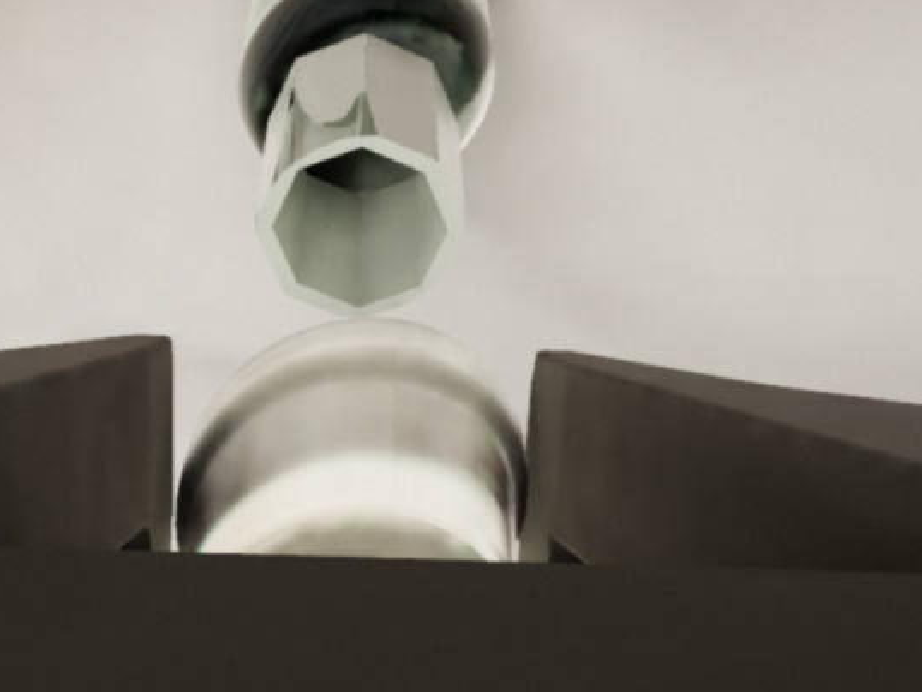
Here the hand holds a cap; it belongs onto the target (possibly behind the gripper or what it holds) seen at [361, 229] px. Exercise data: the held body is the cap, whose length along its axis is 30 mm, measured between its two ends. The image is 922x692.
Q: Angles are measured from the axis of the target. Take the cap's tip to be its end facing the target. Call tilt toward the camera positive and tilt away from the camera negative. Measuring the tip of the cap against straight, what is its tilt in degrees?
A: -10.8°
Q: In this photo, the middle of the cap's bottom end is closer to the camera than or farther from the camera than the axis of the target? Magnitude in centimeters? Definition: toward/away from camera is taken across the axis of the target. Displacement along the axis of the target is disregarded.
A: closer, 0.27 cm
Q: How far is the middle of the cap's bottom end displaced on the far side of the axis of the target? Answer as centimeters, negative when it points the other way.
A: -0.27
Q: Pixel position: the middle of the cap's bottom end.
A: (353, 467)
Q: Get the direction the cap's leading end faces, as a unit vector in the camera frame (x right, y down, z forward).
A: [-0.01, -0.32, 0.95]
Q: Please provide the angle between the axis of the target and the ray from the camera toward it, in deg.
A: 24.7°
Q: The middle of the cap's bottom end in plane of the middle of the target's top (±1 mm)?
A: no
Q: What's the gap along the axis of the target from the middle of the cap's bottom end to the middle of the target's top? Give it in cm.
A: 4.24 cm
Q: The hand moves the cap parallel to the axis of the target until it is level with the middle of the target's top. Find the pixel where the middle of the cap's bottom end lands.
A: (360, 199)
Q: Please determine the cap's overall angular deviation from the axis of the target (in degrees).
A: 10.8°
